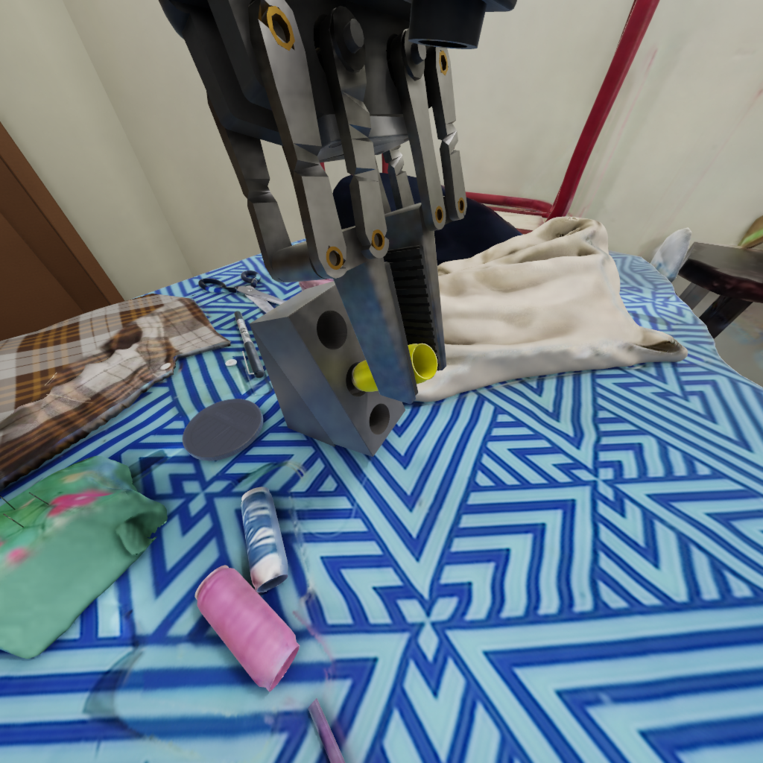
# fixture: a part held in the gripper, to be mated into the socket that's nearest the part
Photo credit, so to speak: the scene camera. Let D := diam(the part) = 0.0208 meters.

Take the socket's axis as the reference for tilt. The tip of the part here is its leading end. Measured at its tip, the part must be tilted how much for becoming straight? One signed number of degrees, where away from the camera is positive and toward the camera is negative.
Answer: -14°
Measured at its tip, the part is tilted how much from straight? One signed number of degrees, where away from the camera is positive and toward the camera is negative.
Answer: +14°
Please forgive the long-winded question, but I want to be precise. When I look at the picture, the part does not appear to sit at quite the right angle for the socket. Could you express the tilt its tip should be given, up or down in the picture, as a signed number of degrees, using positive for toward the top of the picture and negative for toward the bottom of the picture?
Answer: +10°
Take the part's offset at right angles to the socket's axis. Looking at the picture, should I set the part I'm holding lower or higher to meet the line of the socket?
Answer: lower
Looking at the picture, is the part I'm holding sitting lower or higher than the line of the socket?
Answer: higher
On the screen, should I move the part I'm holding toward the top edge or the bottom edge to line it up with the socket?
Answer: bottom
